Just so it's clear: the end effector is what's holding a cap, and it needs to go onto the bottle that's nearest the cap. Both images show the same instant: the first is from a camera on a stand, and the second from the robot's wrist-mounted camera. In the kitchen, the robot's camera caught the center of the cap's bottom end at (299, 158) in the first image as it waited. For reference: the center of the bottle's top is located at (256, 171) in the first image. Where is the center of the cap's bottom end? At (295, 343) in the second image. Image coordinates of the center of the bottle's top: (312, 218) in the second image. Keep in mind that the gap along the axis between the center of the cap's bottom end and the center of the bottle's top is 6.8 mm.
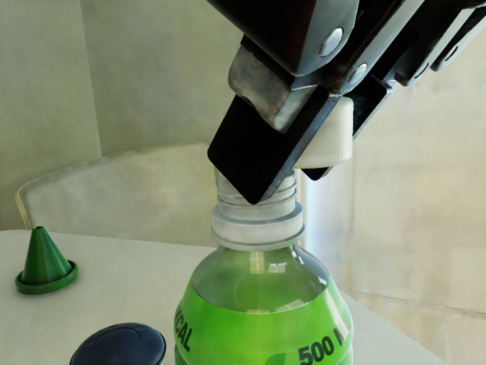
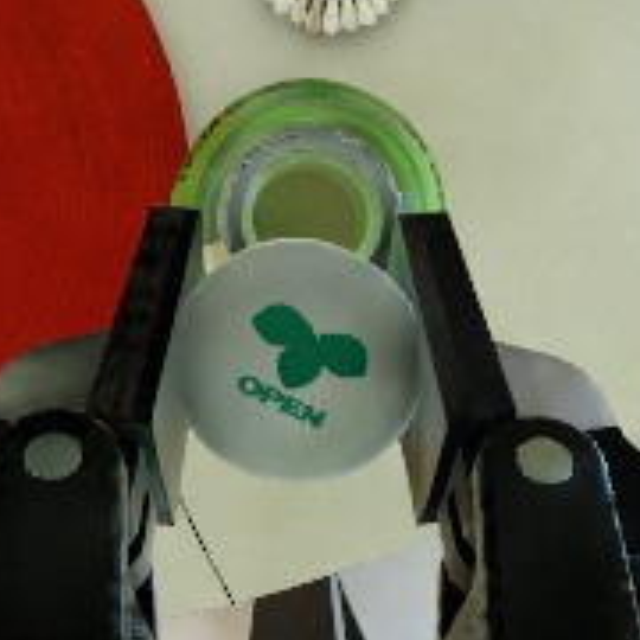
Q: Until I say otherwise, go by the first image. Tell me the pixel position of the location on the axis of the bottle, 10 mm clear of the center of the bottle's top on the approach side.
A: (255, 141)

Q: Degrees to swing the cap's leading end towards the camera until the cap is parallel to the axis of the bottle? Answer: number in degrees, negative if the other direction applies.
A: -1

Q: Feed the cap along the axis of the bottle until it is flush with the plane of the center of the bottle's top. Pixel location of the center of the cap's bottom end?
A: (299, 180)

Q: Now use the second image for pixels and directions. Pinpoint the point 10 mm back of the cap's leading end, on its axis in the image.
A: (296, 357)

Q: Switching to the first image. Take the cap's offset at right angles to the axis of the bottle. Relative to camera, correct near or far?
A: Far

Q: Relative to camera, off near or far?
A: Near

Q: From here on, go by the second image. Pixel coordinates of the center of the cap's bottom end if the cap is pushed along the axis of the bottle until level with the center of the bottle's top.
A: (295, 336)

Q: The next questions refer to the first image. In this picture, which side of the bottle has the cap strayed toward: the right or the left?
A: It has strayed toward the right.

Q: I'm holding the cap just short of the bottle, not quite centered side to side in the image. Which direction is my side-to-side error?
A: Rightward.

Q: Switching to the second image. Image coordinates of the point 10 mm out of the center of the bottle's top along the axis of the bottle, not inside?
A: (313, 217)
